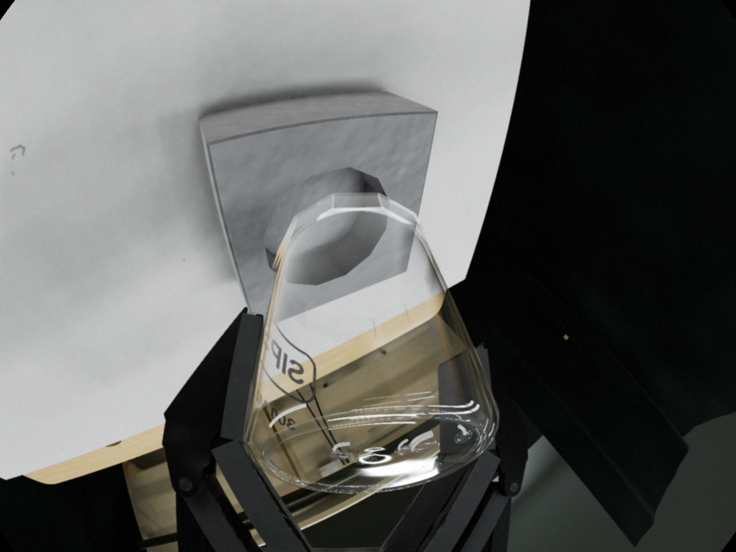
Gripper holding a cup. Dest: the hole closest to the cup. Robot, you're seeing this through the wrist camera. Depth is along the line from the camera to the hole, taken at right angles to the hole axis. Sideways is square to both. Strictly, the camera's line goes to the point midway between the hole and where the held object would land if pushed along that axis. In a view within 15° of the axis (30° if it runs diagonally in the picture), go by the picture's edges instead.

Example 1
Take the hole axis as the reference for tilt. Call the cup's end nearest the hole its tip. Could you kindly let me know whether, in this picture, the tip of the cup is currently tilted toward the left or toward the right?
The tip is tilted toward the right.
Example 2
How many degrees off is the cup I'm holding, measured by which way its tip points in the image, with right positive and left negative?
18°
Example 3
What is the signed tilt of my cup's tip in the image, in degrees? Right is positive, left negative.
18°
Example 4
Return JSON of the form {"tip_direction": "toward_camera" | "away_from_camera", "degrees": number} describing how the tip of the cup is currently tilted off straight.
{"tip_direction": "away_from_camera", "degrees": 22}
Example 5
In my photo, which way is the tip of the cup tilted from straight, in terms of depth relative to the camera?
Away from the camera
